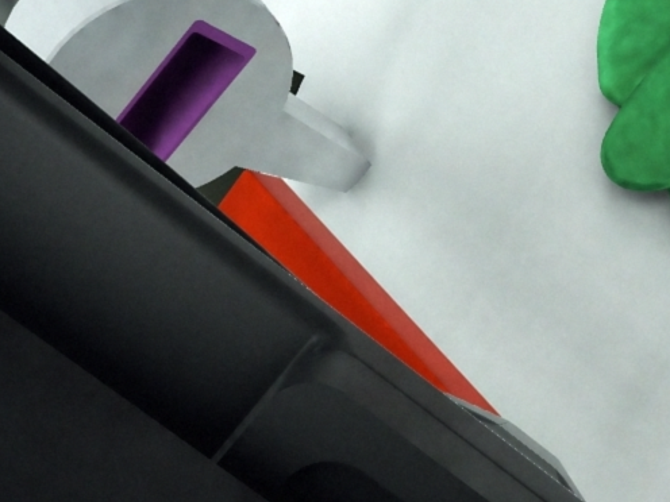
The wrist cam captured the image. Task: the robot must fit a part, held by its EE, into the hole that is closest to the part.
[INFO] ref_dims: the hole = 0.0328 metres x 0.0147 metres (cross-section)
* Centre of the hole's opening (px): (172, 104)
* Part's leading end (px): (220, 230)
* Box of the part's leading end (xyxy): [158, 166, 281, 287]
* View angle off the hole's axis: 45 deg
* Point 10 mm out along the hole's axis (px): (192, 135)
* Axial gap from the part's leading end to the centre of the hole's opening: 30.8 mm
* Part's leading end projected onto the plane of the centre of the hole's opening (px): (156, 127)
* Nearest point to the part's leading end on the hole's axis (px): (238, 206)
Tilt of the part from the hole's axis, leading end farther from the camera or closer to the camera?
Closer
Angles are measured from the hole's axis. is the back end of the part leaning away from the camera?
yes
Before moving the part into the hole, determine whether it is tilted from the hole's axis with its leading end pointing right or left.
Left
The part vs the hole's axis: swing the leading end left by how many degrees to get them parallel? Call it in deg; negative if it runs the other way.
-7
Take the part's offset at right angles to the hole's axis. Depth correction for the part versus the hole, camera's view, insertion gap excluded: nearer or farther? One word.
nearer
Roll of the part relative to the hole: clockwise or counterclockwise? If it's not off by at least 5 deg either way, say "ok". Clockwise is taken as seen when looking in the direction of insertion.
ok
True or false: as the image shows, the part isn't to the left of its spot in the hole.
False
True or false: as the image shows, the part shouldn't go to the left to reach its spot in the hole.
True
